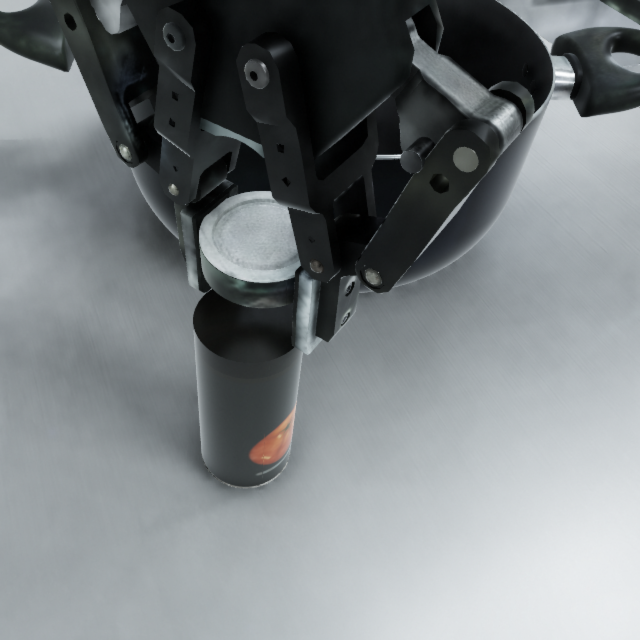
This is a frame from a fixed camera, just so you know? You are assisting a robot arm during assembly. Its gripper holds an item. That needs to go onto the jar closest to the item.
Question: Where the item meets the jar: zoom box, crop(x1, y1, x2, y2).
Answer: crop(110, 190, 330, 410)
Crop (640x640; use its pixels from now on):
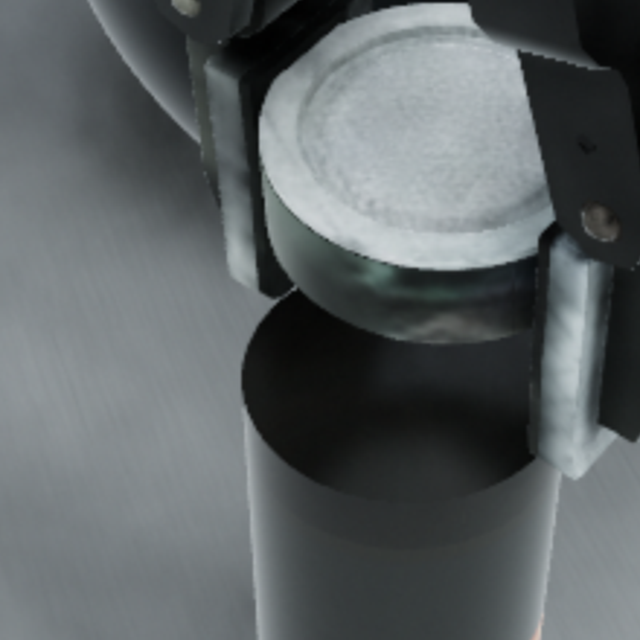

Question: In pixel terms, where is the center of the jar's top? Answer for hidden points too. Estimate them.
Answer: [408, 373]

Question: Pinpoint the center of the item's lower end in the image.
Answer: [446, 206]

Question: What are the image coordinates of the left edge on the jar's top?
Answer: [240, 366]

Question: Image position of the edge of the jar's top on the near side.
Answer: [402, 503]

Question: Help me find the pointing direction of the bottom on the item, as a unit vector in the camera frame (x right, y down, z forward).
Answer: [-0.06, 0.62, 0.78]

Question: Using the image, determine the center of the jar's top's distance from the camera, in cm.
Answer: 23.5 cm

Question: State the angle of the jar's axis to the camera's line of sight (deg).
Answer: 42.1°

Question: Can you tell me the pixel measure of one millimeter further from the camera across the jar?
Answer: 6.1

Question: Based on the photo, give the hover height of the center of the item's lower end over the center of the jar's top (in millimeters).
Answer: 25.8 mm

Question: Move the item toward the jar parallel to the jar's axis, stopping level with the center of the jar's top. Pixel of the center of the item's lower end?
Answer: [439, 360]

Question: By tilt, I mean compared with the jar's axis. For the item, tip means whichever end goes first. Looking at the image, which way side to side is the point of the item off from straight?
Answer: Right

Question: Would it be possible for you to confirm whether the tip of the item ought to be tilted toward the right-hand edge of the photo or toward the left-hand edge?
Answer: It ought to be tilted toward the left-hand edge.

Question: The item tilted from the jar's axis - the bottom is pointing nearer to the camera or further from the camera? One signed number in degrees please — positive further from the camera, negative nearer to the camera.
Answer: 3.5

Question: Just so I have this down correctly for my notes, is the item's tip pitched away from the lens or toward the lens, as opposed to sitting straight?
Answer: Away

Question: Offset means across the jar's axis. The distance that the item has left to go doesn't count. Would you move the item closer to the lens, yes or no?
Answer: Yes

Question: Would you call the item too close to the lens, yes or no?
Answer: No
